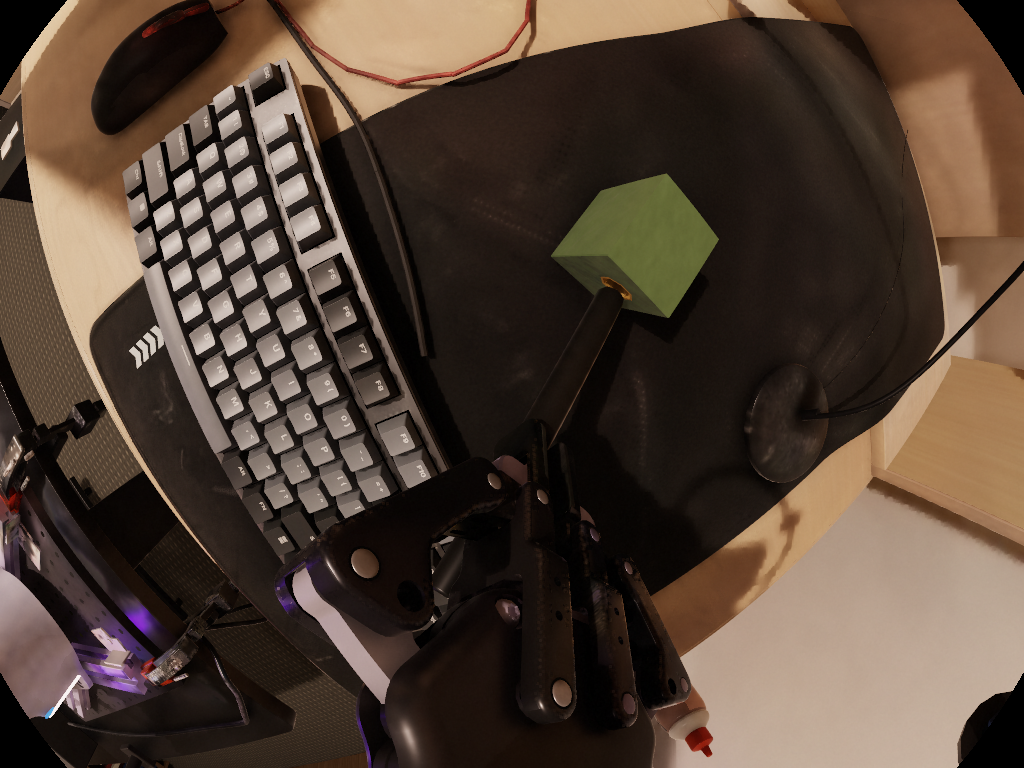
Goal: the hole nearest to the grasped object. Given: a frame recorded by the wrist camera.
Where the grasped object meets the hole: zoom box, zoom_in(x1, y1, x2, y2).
zoom_in(550, 240, 690, 380)
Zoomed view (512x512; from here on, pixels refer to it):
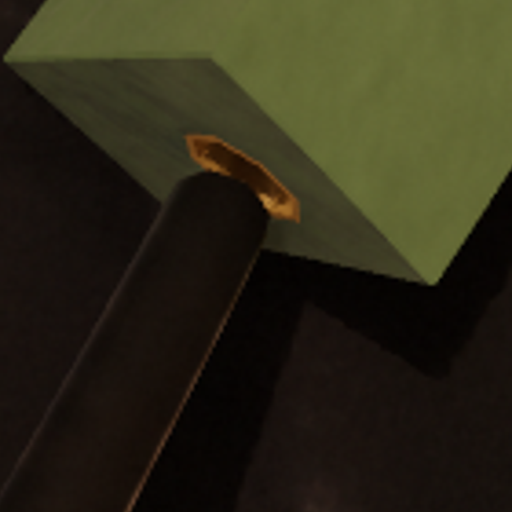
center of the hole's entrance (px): (242, 177)
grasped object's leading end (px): (225, 203)
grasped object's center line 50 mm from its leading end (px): (78, 480)
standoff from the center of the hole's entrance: 0.0037 m
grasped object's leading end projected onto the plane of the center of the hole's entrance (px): (239, 183)
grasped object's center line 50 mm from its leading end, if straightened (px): (16, 494)
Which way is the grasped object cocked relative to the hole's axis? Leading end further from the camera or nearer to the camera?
further
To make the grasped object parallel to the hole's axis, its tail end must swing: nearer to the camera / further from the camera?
further
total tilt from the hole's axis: 26.2°
